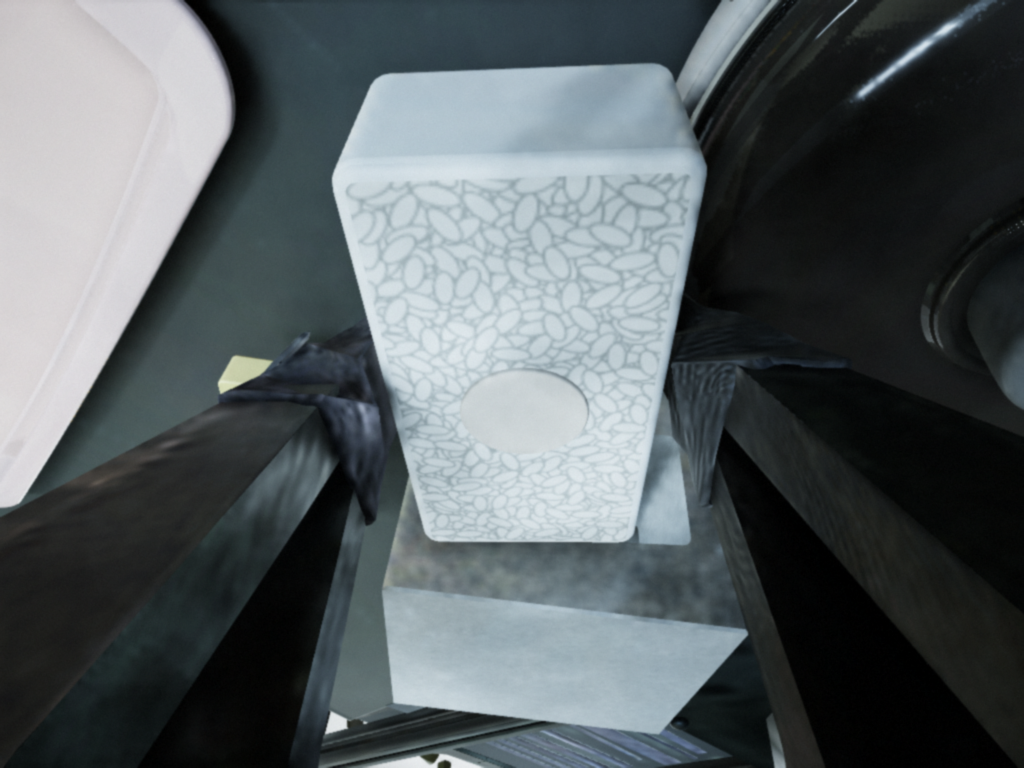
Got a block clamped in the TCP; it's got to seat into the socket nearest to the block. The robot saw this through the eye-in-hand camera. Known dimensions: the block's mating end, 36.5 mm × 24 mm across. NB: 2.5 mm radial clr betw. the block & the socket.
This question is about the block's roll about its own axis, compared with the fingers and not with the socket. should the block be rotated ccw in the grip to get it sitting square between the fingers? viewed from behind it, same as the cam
yes

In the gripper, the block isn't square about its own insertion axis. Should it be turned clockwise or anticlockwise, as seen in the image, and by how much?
anticlockwise, 2°

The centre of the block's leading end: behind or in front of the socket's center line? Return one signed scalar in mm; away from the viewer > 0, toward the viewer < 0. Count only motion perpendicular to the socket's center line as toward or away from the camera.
-15

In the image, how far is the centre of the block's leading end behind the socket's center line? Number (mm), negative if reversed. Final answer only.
-15

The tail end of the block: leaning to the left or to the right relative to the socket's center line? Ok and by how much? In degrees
Left, 8°

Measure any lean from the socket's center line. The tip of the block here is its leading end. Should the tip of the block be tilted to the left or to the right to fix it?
The tip should be tilted to the left.

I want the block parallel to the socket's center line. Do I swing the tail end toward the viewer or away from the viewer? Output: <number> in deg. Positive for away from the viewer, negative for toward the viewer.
3

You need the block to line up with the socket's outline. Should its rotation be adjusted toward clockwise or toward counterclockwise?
It should be adjusted toward clockwise.

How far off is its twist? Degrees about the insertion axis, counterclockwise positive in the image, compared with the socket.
+3
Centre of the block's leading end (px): (530, 489)
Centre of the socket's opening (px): (588, 477)
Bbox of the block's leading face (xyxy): [429, 438, 632, 545]
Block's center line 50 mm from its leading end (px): (520, 270)
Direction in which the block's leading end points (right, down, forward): [0.05, 0.68, 0.73]

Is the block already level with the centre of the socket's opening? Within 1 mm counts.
No
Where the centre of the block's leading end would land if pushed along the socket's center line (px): (523, 520)
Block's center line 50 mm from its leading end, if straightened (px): (576, 267)
